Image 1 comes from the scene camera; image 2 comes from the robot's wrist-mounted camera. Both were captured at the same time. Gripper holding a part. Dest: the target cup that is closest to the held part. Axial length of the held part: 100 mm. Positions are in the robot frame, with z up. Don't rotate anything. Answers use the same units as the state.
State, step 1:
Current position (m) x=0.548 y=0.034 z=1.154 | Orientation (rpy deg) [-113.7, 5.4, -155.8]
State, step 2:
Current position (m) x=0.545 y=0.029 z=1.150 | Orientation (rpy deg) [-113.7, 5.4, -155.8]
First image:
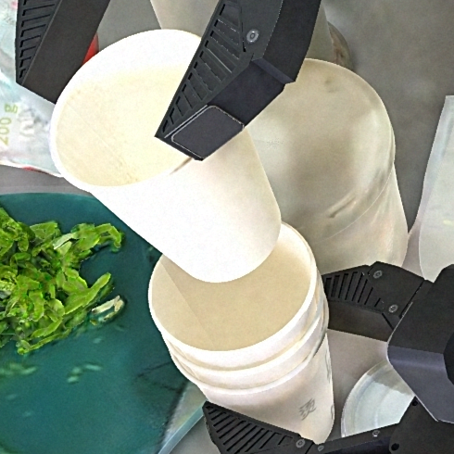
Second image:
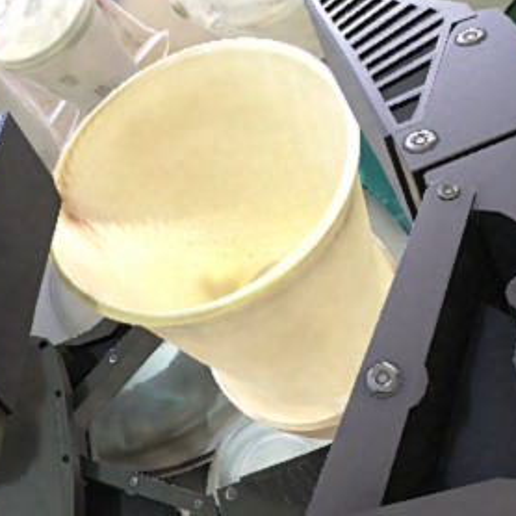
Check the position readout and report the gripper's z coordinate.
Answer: 1.150 m

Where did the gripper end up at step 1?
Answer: x=0.548 y=0.034 z=1.154
